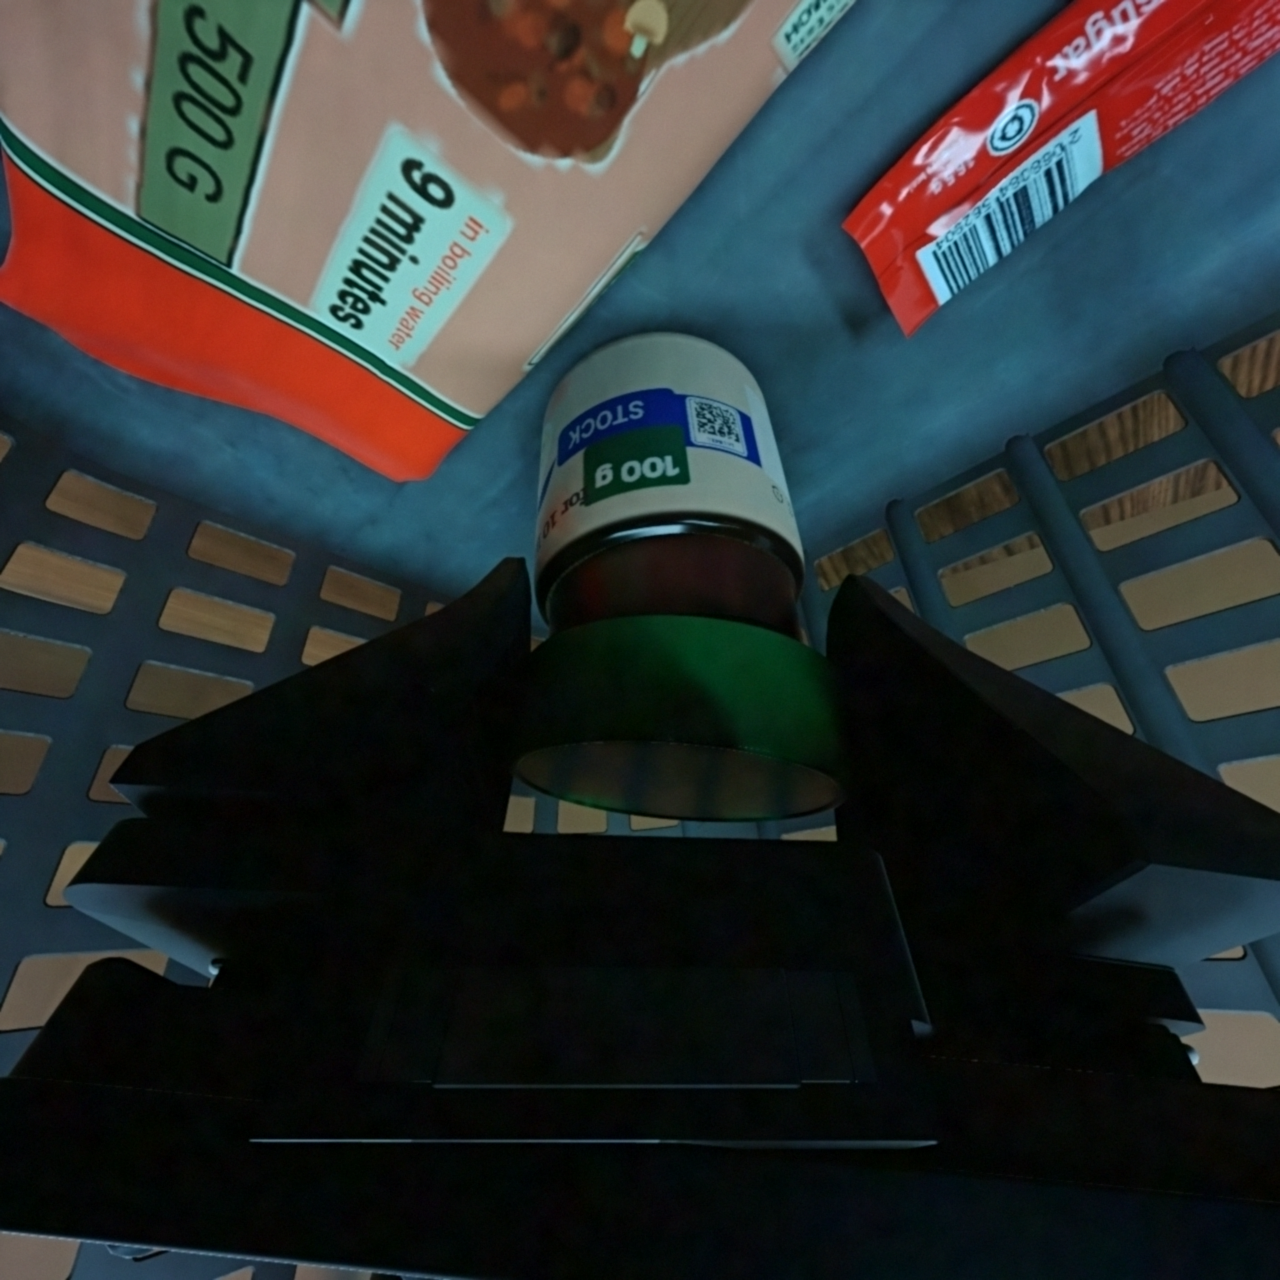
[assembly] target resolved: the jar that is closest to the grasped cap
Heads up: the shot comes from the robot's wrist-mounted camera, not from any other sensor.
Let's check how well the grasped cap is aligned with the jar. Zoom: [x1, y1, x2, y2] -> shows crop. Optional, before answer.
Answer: [430, 360, 990, 920]
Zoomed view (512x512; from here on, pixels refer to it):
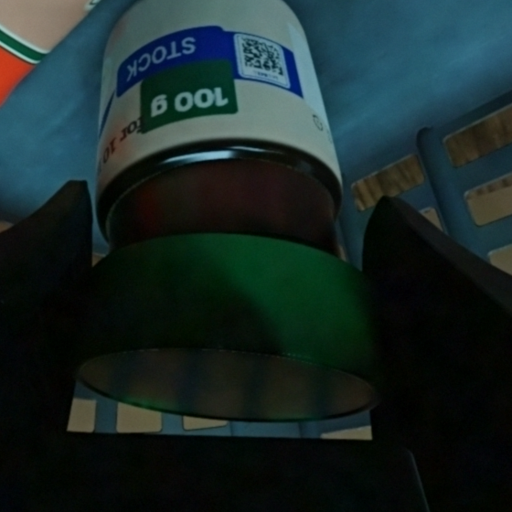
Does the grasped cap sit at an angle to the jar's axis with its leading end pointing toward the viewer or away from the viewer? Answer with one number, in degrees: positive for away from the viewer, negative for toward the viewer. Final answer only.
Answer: 1
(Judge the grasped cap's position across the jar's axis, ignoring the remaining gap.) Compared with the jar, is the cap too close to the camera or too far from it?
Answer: Too close
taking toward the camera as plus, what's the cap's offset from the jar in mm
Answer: +8.2 mm
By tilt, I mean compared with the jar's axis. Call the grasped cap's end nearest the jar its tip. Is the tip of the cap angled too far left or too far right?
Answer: Too far right
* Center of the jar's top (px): (225, 290)
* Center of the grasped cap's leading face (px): (228, 304)
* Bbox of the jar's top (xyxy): [107, 232, 344, 329]
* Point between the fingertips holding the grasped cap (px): (233, 215)
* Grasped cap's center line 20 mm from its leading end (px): (223, 391)
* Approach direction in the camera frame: [-0.05, -0.89, 0.46]
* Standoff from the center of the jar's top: 7.0 mm
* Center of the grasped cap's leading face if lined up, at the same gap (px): (227, 316)
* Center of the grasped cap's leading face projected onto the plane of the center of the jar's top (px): (225, 277)
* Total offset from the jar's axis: 8.2 mm
